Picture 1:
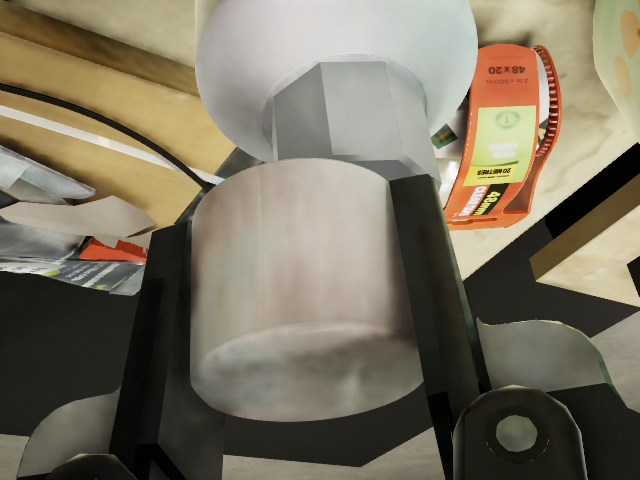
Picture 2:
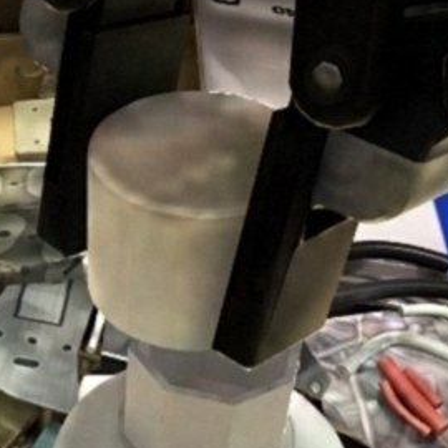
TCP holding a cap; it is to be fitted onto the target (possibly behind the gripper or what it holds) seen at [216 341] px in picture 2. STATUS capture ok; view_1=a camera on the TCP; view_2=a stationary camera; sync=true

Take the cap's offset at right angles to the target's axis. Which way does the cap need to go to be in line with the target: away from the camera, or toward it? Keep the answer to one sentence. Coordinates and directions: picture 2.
It needs to go toward the camera.
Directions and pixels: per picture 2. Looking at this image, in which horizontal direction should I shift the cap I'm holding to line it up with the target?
To the right.
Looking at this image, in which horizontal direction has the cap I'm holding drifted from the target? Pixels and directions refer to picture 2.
To the left.
